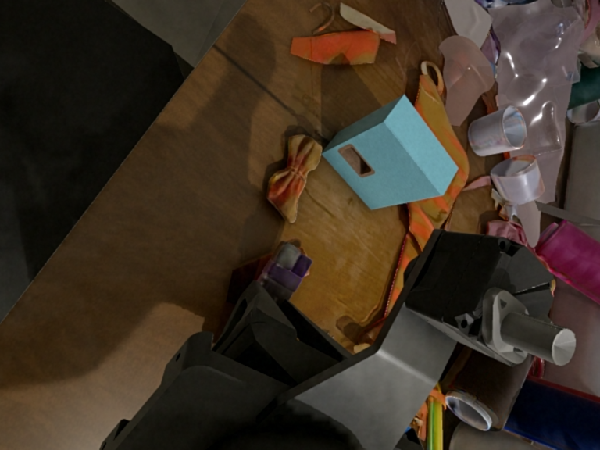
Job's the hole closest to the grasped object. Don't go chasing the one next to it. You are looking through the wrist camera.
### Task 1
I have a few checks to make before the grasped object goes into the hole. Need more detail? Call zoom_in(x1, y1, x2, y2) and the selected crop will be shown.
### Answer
zoom_in(200, 130, 450, 380)
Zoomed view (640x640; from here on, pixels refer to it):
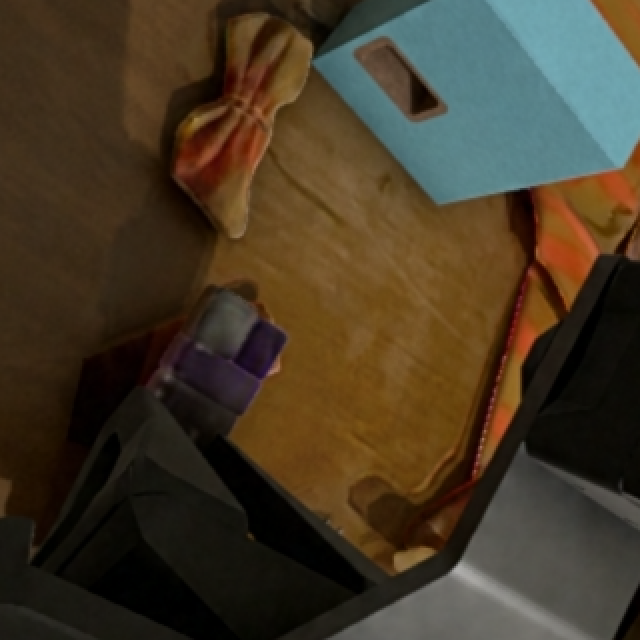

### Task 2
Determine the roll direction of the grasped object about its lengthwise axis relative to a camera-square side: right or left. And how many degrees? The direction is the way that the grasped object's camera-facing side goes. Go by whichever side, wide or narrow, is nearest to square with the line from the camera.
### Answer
20 degrees right

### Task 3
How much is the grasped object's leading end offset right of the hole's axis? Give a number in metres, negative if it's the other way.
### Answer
+0.004

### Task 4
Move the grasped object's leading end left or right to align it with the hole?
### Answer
left

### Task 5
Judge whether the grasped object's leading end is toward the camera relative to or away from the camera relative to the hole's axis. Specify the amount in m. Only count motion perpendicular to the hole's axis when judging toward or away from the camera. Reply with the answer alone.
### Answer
0.007 m toward

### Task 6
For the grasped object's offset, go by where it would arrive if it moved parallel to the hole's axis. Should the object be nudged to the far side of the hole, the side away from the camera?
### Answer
Yes

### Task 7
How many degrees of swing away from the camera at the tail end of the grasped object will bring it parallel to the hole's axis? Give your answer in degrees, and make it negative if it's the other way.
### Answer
-16

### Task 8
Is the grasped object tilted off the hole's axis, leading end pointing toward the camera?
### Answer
yes

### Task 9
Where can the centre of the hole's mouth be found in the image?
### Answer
[400, 81]

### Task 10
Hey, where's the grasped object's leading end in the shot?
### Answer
[250, 305]

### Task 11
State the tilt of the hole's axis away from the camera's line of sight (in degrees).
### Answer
53

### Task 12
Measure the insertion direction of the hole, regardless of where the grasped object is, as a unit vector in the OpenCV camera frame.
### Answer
[0.56, -0.73, 0.39]

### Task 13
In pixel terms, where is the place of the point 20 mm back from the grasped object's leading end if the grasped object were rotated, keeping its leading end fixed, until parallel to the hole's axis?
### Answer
[201, 371]

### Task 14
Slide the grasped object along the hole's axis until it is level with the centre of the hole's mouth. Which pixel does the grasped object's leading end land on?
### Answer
[419, 77]

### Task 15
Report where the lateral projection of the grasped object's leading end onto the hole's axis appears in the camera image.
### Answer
[233, 303]
